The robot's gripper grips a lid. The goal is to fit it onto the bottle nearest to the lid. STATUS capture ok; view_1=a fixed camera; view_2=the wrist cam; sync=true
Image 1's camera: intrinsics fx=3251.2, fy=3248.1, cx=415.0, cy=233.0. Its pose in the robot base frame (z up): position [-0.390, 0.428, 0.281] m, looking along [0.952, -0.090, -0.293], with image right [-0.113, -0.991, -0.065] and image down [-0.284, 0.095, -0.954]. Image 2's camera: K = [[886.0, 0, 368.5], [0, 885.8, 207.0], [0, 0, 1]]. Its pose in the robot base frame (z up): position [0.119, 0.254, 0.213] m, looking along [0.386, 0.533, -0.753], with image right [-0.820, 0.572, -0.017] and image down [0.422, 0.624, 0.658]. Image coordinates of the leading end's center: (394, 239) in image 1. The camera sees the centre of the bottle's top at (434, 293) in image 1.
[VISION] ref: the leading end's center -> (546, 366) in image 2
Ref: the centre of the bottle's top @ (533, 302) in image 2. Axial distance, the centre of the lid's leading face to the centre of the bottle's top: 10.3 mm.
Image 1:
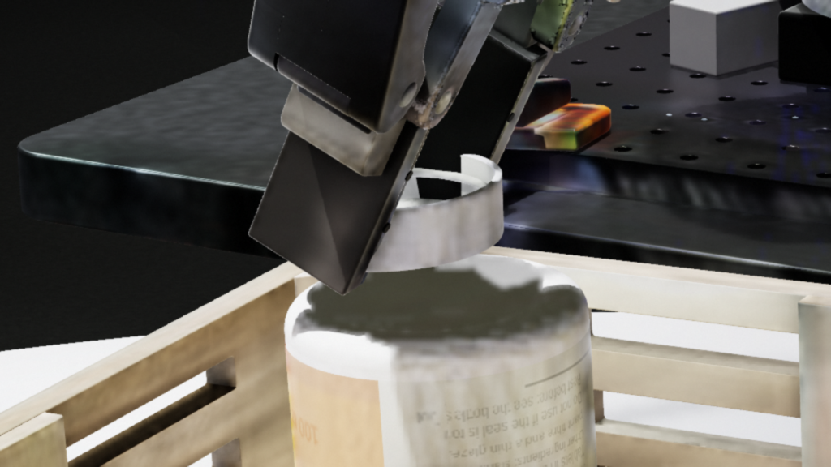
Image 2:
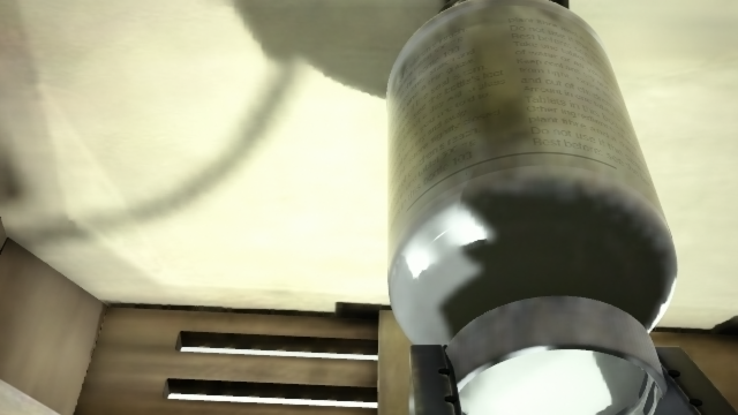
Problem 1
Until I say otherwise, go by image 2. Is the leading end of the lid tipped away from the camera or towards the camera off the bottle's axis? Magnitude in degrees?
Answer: 0°
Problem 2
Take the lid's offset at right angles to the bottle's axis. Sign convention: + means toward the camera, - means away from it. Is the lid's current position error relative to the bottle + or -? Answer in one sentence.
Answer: The error is -.
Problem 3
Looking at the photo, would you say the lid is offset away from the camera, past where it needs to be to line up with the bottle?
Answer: Yes
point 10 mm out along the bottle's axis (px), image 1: (431, 240)
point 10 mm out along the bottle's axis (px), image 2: (540, 342)
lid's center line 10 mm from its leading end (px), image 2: (553, 411)
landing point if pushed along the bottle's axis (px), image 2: (538, 324)
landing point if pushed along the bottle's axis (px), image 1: (398, 293)
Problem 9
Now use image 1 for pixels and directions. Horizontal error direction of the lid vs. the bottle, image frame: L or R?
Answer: L
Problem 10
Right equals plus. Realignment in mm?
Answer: 6.5 mm
